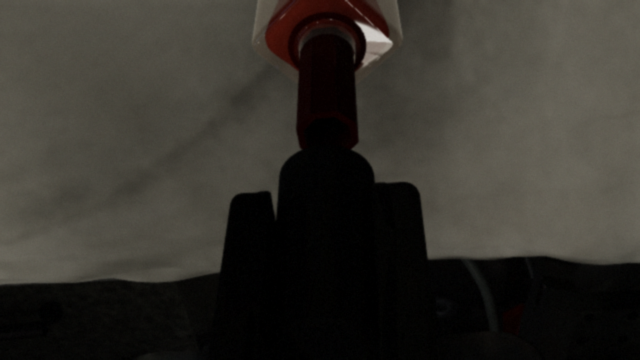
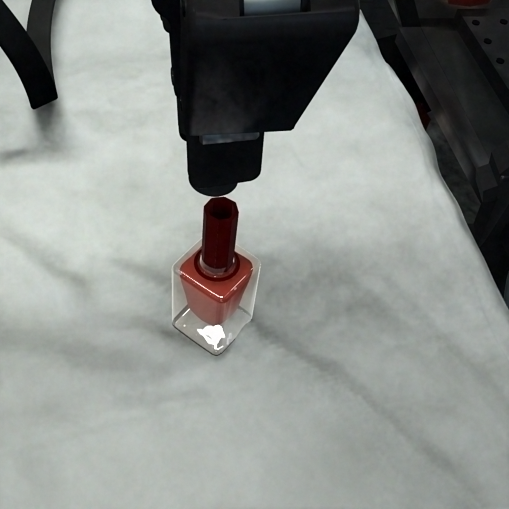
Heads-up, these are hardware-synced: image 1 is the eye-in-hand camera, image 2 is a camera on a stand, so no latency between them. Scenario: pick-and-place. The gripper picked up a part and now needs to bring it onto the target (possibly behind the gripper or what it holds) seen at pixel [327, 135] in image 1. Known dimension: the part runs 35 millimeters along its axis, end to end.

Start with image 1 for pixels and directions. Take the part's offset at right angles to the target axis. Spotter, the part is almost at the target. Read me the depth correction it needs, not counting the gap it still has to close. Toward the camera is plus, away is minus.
-3.6 mm
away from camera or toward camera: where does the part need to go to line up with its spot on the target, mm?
away from camera, 3.6 mm
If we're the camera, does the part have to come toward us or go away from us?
away from us
